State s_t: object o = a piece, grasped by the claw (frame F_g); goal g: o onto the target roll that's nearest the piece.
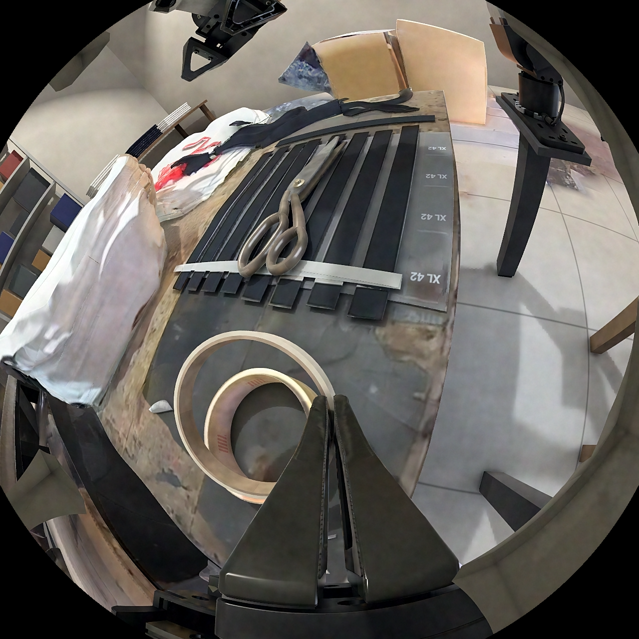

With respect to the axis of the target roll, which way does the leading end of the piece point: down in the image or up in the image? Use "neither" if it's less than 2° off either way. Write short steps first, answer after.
Leading end at (254, 416)
10 mm back along its center line: (245, 422)
If it were straight, that would be at (241, 414)
The difference has a component of 7.3 px down in the image
At about 2.05 px/mm, that's 7.3 / 2.05 = 3.6 mm
Its back end leans asin(3.6 / 10) = 21° that way, so its leading end points up in the image
Answer: Up
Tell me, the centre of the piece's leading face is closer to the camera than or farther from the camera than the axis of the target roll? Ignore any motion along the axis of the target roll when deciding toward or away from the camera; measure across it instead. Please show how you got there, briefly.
Leading end at (254, 416), target roll at (250, 435)
Gap along the axis ≈ 25.3 mm
Pushed straight on, it lands at (279, 419)
Its miss has a component of 28.1 px closer to the camera
Scale that way ≈ 1.34 px/mm
Offset = 28.1 / 1.34 = 21.0 mm
Answer: Closer
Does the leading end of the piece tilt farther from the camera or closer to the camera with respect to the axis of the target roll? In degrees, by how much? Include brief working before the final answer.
Leading end at (254, 416)
10 mm back along its center line: (245, 422)
If it were straight, that would be at (241, 414)
The difference has a component of 3.7 px closer to the camera
At about 1.6 px/mm, that's 3.7 / 1.6 = 2.3 mm
Its back end leans asin(2.3 / 10) = 13° that way, so its leading end points farther from the camera
Answer: Farther, 13°
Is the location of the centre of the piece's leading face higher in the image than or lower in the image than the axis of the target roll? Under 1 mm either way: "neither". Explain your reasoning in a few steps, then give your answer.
Leading end at (254, 416), target roll at (250, 435)
Gap along the axis ≈ 25.3 mm
Pushed straight on, it lands at (279, 419)
Its miss has a component of 18.1 px up in the image
Scale that way ≈ 1.59 px/mm
Offset = 18.1 / 1.59 = 11.4 mm
Answer: Higher
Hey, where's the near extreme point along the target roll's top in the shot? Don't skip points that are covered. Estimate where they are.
(317, 440)
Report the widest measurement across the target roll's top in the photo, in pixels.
136 px
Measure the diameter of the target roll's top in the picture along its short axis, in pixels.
114 px
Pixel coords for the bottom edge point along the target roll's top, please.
(248, 503)
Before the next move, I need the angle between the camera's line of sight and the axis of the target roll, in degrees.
38°
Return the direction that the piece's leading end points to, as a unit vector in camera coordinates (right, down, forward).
[0.14, 0.08, 0.99]
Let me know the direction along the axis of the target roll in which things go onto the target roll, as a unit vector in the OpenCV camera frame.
[0.39, 0.41, 0.83]
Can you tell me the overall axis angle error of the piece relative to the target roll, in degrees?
25°
